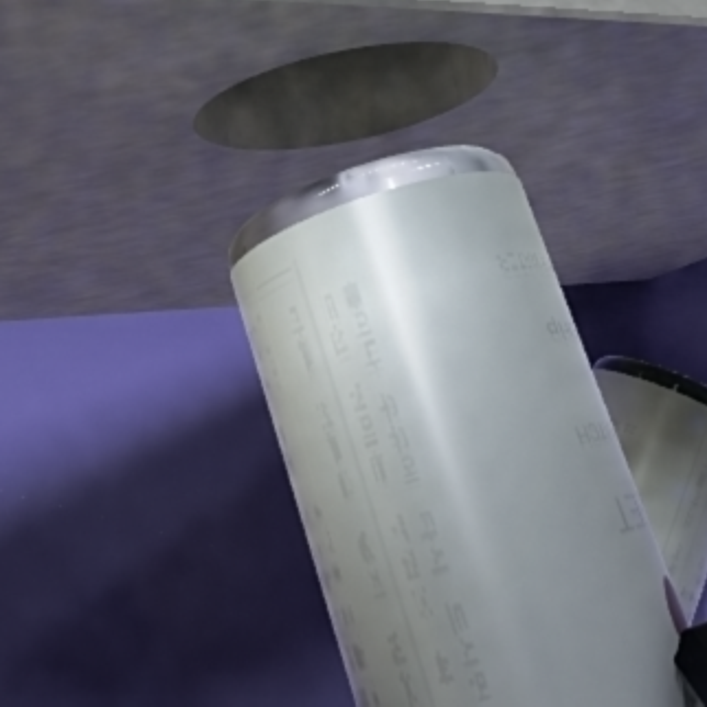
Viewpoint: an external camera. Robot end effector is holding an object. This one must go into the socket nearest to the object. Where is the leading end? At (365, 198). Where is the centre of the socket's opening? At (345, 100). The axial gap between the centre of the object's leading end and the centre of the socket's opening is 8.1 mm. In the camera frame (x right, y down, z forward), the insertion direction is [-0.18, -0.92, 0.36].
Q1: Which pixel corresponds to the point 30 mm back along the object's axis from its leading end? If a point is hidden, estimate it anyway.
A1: (494, 585)
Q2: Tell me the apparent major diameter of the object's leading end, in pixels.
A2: 294 px
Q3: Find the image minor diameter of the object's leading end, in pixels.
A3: 74 px
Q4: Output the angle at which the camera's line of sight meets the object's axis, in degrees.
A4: 75.6 degrees
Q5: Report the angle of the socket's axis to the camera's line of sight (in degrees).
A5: 73.1 degrees
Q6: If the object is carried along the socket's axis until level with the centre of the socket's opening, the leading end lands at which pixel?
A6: (345, 102)
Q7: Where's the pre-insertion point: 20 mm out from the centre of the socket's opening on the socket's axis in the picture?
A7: (396, 347)
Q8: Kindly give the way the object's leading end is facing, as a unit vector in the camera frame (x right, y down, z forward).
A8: [-0.29, -0.88, 0.38]
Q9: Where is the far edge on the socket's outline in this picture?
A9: (354, 140)
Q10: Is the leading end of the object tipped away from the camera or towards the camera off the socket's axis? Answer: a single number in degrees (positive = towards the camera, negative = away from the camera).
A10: -1.2
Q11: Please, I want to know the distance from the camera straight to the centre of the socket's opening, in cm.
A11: 12.7 cm
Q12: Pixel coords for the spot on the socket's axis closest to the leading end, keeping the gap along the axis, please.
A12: (365, 196)
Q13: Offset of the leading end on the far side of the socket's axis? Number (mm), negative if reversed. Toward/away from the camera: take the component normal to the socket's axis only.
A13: 0.6
